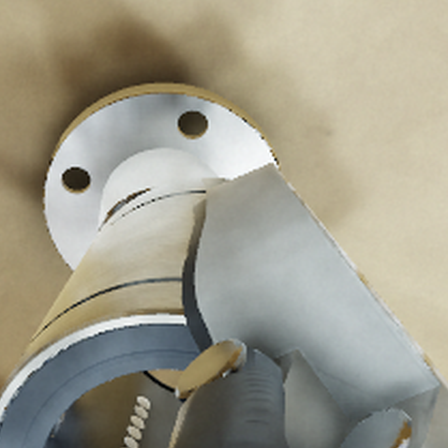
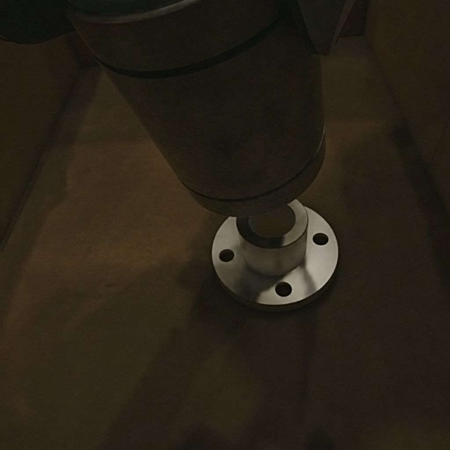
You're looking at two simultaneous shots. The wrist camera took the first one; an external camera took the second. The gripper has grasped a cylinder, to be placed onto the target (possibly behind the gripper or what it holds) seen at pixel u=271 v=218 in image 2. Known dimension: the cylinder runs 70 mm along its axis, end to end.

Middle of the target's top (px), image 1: (163, 248)
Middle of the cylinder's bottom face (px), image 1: (212, 309)
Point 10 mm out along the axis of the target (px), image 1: (162, 272)
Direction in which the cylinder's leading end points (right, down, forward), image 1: [0.08, -0.21, 0.98]
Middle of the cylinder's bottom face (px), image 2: (250, 153)
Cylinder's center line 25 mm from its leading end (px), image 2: (231, 101)
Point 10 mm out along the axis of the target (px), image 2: (270, 201)
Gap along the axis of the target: 28 mm
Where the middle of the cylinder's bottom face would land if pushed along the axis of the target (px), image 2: (255, 205)
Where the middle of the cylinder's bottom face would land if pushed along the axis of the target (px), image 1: (208, 239)

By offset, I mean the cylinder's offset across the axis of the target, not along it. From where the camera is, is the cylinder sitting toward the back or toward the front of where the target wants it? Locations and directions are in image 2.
back

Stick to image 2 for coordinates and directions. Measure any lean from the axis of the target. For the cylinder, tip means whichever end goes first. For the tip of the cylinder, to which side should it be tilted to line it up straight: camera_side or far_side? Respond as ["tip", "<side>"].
["tip", "camera_side"]

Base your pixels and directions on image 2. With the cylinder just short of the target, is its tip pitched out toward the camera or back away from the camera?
Back away from the camera

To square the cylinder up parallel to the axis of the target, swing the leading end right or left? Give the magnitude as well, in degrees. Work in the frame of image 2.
8° left
